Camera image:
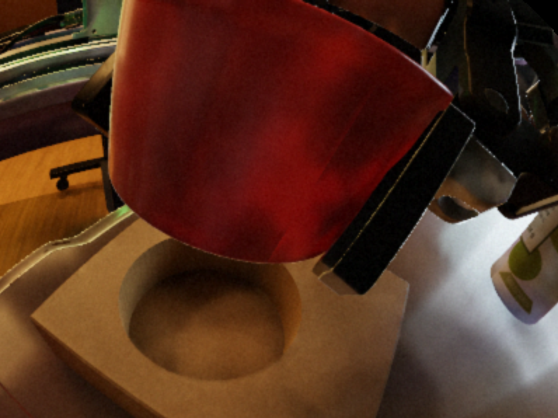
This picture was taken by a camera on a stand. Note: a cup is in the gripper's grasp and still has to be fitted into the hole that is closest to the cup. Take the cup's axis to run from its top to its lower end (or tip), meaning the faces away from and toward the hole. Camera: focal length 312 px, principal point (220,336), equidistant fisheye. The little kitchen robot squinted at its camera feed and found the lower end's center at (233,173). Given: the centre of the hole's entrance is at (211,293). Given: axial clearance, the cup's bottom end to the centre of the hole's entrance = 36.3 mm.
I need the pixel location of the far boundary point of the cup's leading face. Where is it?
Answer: (239,127)
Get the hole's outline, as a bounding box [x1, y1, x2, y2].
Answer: [118, 232, 301, 380]
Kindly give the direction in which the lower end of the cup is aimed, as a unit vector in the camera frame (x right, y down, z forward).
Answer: [-0.26, 0.44, 0.86]
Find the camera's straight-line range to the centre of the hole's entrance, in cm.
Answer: 8.8 cm
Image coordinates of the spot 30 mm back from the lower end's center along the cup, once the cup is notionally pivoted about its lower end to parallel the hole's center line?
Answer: (255,28)
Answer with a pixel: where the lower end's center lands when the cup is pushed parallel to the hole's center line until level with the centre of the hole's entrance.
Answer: (217,284)
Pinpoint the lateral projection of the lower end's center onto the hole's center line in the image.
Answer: (225,180)
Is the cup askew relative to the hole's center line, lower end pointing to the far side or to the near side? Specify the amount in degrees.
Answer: Far side, 2°
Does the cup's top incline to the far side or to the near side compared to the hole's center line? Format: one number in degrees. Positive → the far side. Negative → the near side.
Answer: -2
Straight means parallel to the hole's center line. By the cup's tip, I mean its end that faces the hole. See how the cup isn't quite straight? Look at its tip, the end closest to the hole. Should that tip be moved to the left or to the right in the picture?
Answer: Right
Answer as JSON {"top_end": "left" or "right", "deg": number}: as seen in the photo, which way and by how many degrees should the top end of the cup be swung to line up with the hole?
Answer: {"top_end": "left", "deg": 10}
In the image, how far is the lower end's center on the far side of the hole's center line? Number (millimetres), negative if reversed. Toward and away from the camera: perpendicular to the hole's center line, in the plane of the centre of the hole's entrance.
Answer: 3.4
